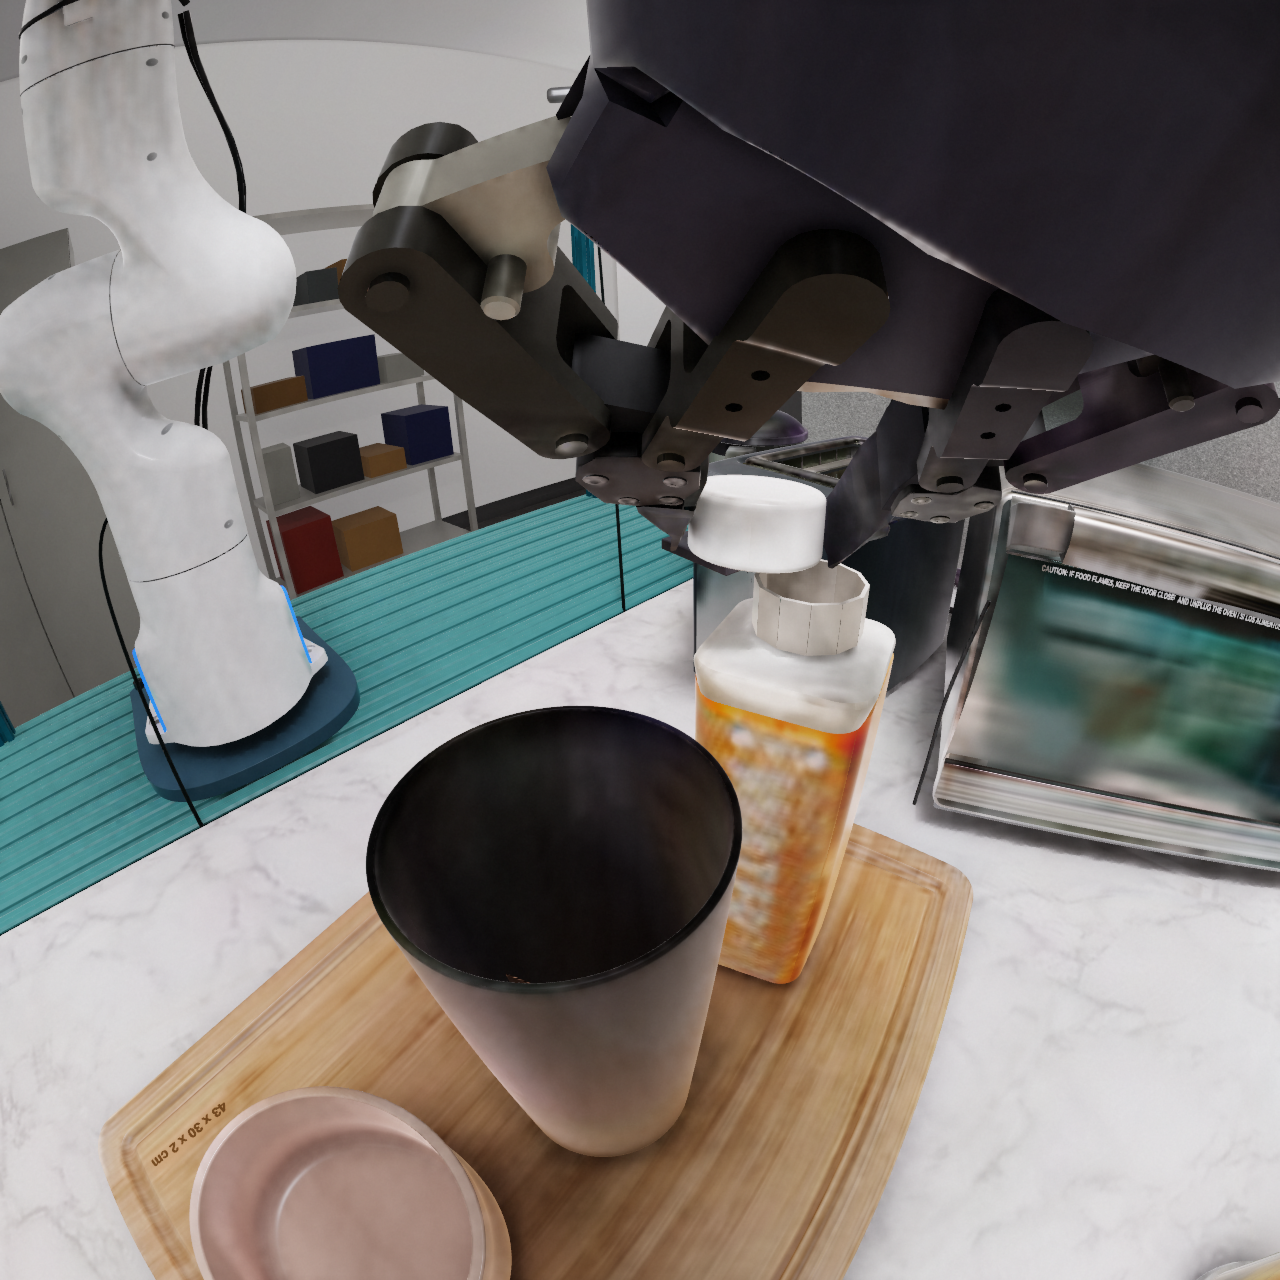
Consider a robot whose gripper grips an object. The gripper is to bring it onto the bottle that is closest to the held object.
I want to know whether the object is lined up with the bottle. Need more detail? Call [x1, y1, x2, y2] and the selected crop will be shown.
[580, 390, 1020, 830]
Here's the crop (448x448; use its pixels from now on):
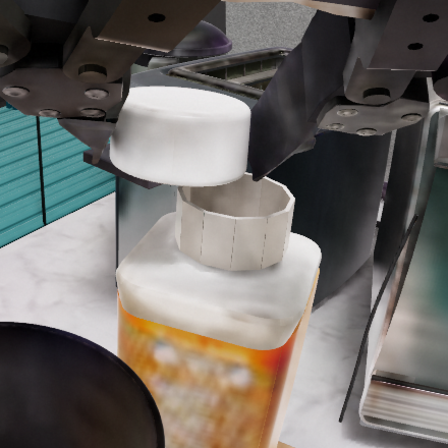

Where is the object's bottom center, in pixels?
x=177, y=164

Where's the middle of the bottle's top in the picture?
x=236, y=193

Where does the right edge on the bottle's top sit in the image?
x=294, y=198

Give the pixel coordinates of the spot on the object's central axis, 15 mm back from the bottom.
x=182, y=117

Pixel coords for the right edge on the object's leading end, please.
x=246, y=172

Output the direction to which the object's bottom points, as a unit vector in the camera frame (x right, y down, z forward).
[-0.03, 0.90, 0.44]

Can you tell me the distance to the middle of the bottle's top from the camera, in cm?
20.1 cm

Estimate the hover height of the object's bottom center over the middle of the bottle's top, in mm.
8

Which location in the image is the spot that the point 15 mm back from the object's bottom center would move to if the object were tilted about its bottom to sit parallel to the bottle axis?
x=179, y=118

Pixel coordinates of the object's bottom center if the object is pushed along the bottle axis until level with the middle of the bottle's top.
x=176, y=189

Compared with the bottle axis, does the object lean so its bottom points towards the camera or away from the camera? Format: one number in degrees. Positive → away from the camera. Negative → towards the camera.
-4.7

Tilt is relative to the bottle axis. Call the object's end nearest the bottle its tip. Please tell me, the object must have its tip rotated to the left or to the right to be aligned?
To the right.

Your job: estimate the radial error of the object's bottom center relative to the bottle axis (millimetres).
19
